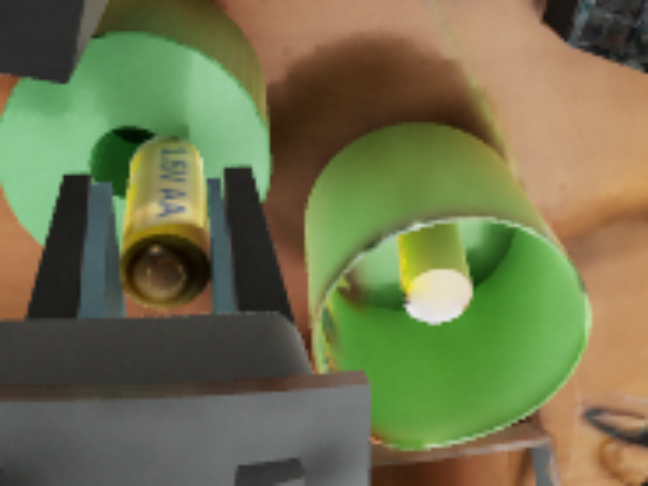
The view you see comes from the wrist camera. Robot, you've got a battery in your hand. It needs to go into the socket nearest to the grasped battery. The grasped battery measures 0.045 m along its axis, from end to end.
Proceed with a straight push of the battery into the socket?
No. Tilt the battery's back end 3° to the left and 5° away from the viewer, pivoting on its leading end. Shift the battery 7.1 mm to the left and 3.0 mm away from the viewer. Then slide it straight in.

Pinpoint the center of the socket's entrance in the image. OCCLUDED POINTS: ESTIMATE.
x=131, y=165

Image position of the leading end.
x=166, y=167

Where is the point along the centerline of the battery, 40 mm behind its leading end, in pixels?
x=165, y=261

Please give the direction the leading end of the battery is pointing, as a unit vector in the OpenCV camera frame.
[-0.04, -0.24, 0.97]

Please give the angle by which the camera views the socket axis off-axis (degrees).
26°

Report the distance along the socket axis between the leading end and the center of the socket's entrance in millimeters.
3.8 mm

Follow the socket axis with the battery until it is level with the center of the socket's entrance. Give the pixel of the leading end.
x=168, y=159

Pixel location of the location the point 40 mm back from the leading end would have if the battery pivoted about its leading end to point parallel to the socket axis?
x=148, y=276

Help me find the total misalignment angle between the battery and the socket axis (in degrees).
6°

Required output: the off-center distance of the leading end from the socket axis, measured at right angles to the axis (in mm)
7.7 mm
